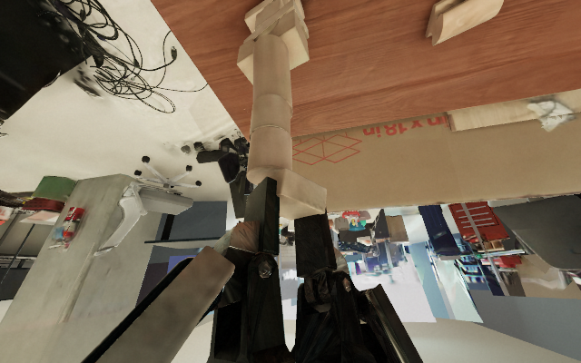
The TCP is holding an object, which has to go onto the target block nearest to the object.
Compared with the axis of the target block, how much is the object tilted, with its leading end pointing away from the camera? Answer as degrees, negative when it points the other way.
1
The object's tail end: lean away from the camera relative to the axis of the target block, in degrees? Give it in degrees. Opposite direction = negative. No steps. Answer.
-1
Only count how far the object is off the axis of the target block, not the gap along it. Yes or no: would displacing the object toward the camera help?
No
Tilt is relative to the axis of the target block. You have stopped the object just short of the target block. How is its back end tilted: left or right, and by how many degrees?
Left, 10°
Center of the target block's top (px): [269, 178]
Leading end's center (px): [291, 185]
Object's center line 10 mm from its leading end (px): [288, 201]
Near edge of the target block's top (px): [268, 166]
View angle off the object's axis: 64 degrees
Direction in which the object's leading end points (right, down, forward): [0.16, -0.87, 0.46]
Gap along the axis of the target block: 8 mm
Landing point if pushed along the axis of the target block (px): [290, 174]
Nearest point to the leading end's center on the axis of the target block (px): [269, 190]
